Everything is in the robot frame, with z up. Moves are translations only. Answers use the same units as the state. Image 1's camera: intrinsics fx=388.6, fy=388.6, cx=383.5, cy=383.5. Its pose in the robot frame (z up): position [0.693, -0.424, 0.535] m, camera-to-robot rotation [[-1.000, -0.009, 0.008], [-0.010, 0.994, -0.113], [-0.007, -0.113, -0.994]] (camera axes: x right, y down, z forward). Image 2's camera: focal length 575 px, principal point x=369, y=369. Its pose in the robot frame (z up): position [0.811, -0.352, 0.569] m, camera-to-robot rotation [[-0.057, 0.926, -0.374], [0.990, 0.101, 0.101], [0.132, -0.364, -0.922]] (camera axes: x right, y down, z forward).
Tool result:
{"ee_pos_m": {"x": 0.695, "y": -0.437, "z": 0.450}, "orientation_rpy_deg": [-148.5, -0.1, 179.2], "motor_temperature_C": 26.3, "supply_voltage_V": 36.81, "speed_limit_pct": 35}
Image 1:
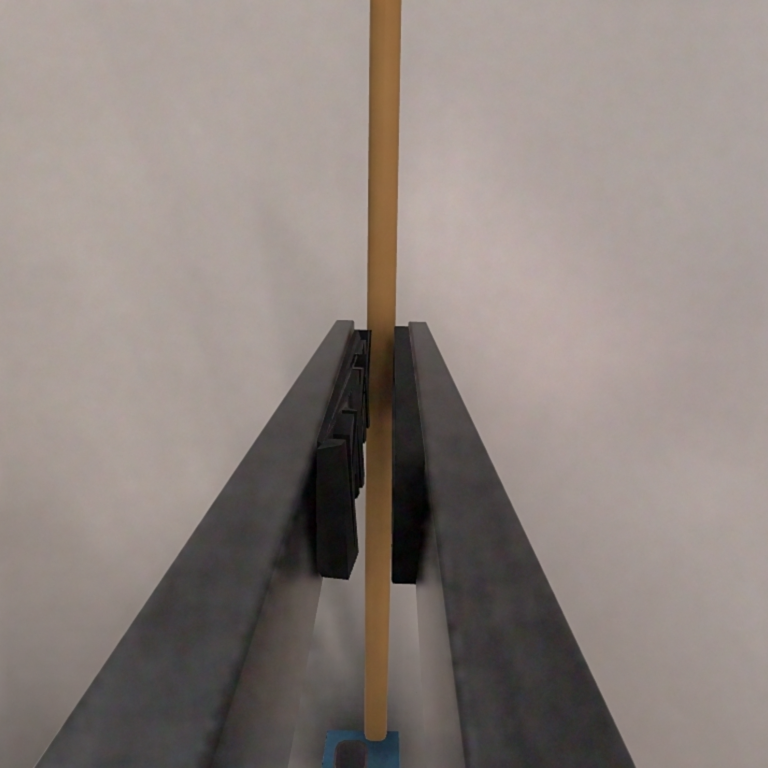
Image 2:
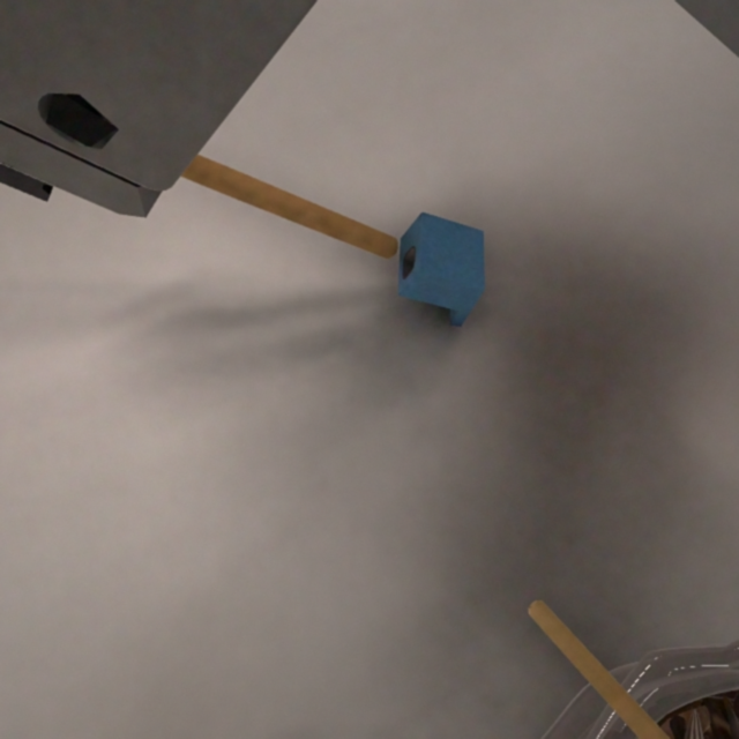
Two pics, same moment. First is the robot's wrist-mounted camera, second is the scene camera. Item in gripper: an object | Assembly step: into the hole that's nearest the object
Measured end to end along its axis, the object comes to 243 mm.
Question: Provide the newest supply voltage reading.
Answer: 36.81 V
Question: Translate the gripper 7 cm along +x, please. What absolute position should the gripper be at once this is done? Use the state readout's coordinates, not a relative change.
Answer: {"x": 0.765, "y": -0.437, "z": 0.450}
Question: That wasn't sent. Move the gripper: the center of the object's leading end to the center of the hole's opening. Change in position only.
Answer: {"x": 0.007, "y": 0.005, "z": 0.004}
